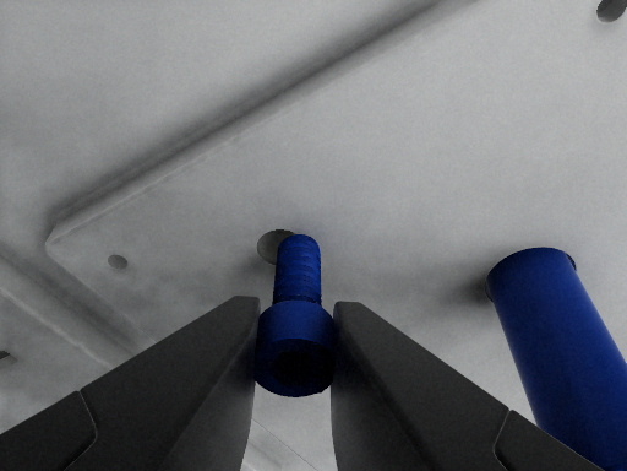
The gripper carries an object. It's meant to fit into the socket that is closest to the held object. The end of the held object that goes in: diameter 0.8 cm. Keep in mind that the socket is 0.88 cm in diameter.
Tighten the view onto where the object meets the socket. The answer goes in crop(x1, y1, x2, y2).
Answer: crop(200, 200, 400, 400)
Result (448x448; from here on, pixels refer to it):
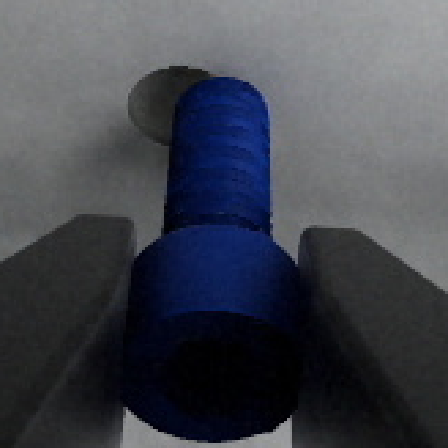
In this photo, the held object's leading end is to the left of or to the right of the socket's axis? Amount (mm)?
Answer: right, 3 mm
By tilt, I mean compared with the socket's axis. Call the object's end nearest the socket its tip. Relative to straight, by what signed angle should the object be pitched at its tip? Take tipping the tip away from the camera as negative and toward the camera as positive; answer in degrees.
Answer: +6°
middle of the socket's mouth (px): (181, 109)
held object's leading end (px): (221, 116)
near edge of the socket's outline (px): (183, 68)
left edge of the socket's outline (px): (128, 106)
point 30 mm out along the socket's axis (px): (157, 422)
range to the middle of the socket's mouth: 9.6 cm
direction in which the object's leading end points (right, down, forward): [0.00, -0.56, 0.83]
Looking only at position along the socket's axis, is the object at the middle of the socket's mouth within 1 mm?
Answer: yes
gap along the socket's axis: 1 mm
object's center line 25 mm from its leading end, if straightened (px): (212, 367)
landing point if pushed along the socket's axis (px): (221, 110)
